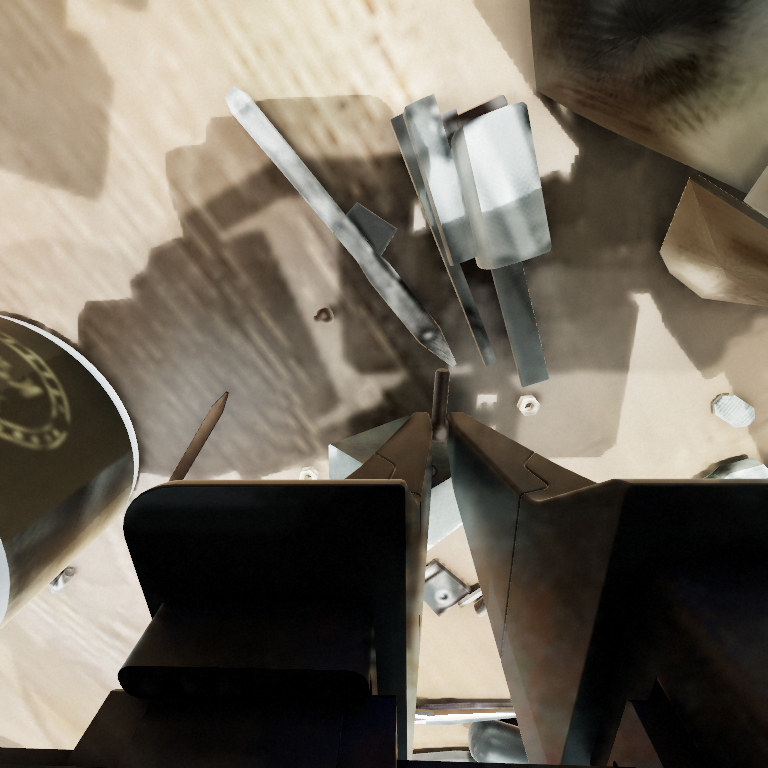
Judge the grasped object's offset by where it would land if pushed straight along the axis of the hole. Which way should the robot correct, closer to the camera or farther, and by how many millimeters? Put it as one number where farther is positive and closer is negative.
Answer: -4 mm
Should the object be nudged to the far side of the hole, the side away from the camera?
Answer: No
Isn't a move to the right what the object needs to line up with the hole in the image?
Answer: No
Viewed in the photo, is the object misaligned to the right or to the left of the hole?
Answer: Right
